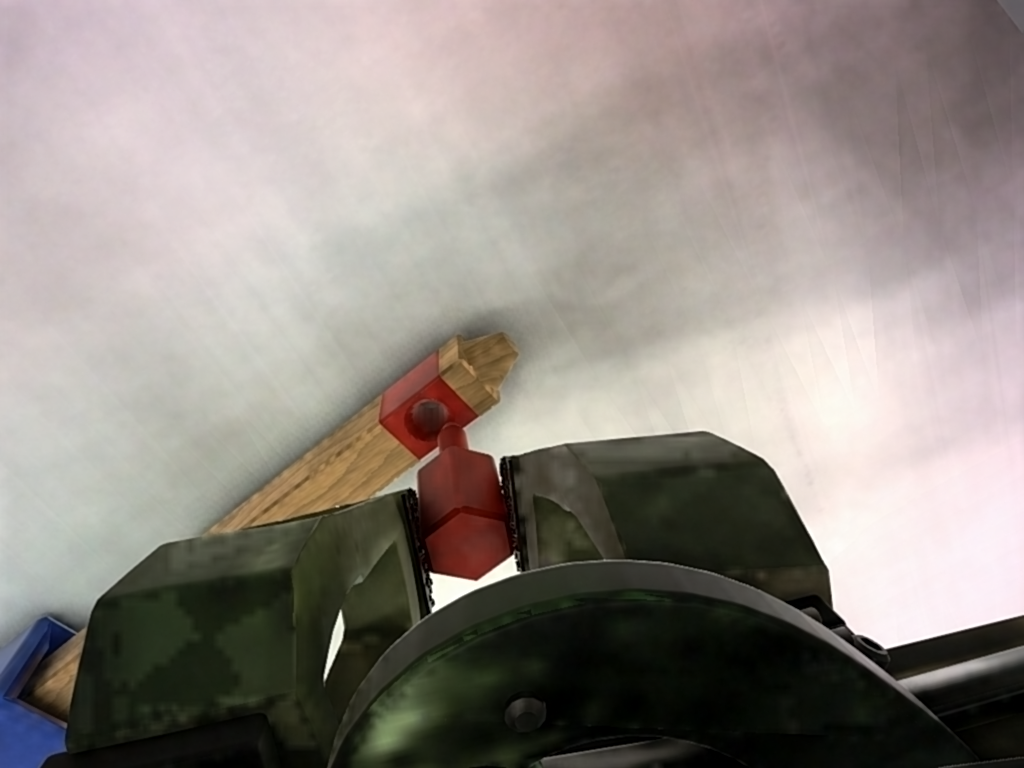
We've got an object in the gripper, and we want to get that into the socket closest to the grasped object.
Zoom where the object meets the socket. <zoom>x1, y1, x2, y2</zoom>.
<zoom>360, 380, 510, 530</zoom>
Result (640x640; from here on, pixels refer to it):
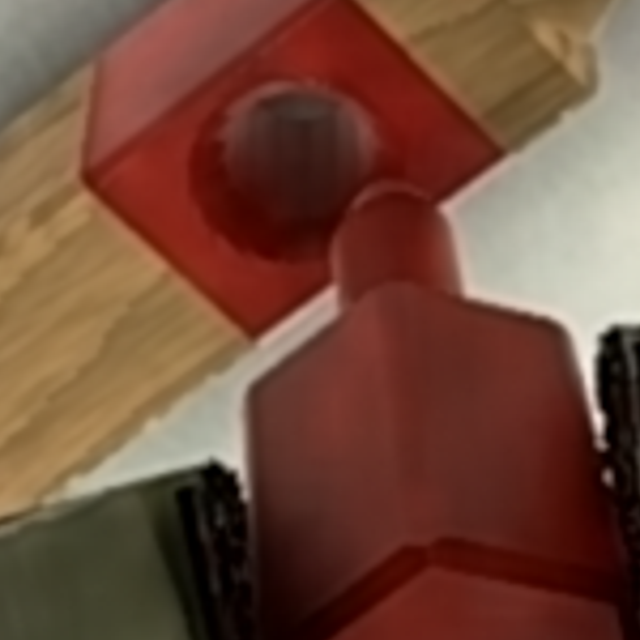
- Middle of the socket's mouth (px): (298,171)
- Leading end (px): (386,200)
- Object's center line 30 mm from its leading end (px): (435,521)
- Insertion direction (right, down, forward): [-0.10, -0.46, 0.88]
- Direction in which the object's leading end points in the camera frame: [-0.16, -0.46, 0.87]
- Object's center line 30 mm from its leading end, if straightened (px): (396,520)
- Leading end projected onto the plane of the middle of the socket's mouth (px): (386,171)
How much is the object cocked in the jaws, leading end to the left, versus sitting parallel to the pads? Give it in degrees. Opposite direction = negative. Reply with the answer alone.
1
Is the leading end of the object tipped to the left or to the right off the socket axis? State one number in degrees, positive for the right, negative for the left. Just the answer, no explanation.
-4
